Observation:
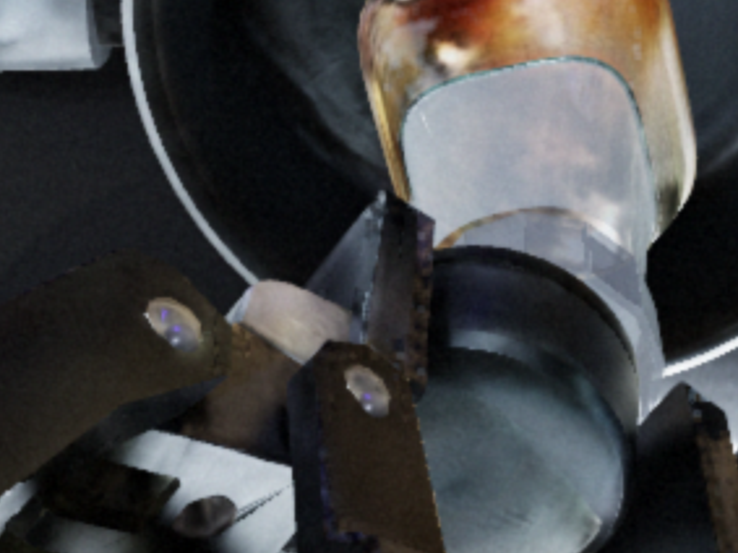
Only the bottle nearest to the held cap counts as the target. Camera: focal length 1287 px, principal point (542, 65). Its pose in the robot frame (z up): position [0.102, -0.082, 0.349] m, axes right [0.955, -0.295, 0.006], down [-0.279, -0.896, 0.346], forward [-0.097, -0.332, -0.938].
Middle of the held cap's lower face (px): (494, 367)
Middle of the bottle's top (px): (537, 376)
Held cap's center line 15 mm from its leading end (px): (479, 448)
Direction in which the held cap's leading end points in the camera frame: [0.08, -0.44, 0.89]
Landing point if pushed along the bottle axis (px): (495, 346)
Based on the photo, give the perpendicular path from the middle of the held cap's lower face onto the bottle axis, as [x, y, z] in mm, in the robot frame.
[3.9, -6.1, 0.0]
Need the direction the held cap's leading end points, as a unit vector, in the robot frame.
[0.12, 0.07, -0.99]
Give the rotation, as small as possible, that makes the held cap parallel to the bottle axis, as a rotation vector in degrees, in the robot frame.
[-4, 7, 0]
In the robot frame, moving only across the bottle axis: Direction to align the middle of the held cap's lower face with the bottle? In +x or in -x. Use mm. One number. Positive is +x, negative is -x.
4
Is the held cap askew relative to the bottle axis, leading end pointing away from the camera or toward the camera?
Toward
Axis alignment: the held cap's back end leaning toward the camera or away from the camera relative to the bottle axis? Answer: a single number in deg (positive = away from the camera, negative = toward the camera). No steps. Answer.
6
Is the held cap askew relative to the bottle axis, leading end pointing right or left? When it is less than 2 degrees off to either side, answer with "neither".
Right
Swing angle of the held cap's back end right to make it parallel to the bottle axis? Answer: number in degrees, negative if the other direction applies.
5
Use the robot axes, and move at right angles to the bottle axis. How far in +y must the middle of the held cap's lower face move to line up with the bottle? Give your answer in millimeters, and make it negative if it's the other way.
-6
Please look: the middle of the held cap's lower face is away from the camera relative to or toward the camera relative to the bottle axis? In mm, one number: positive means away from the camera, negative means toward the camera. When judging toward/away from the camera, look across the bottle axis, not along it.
-5
